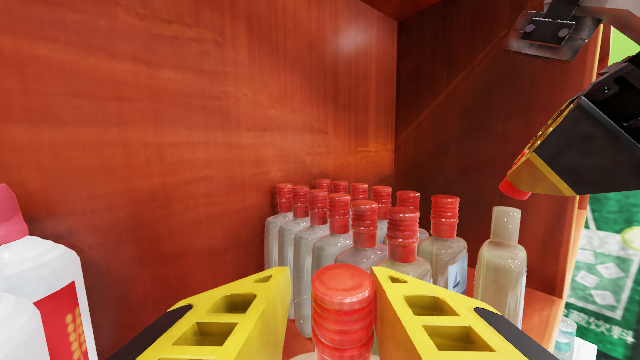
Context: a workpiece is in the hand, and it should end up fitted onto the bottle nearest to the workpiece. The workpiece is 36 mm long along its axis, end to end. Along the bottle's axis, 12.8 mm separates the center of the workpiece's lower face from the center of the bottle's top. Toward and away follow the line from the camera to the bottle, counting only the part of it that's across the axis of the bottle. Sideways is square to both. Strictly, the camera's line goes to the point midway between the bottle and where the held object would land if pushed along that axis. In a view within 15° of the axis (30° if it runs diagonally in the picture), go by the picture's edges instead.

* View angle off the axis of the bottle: 77.5°
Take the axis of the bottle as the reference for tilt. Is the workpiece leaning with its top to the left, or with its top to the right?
Top to the right
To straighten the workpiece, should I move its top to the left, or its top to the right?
Top to the left
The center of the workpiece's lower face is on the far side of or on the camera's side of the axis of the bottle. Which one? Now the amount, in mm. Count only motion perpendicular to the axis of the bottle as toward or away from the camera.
Hard to tell from this view: probably between 2.0 mm to the camera's side and 15.0 mm to the far side. I'd look again from closer, or from another side.
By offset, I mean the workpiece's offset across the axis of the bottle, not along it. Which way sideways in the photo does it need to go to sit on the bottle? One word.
left
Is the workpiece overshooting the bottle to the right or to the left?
right
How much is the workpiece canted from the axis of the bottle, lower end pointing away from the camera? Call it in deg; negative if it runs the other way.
14.3
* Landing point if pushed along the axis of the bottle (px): (510, 206)
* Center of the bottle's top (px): (506, 209)
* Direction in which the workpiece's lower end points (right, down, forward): [-0.14, 0.82, 0.55]
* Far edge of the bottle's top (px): (506, 206)
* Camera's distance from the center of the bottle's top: 24.7 cm
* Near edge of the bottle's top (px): (506, 211)
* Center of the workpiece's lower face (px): (511, 192)
